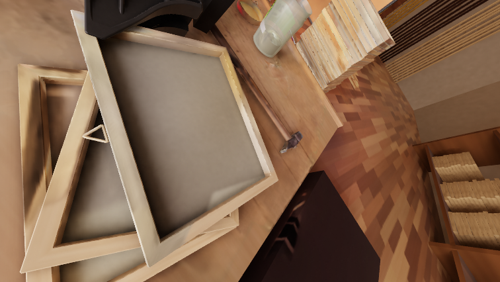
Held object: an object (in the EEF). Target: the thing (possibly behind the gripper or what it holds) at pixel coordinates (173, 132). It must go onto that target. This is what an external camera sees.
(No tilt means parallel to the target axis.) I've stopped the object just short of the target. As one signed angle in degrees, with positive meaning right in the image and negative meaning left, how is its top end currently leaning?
3.9°
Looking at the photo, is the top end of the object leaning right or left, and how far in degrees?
Right, 3.9°
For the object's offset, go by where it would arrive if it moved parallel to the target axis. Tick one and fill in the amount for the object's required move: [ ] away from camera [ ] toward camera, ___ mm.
Toward camera, 15.6 mm
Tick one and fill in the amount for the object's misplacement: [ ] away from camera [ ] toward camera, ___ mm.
Away from camera, 15.6 mm
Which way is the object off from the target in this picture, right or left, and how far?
Right, 11.9 mm
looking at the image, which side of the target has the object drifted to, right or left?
right
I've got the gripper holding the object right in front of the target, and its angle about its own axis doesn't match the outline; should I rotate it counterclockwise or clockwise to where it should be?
Rotate it 21.3° clockwise.
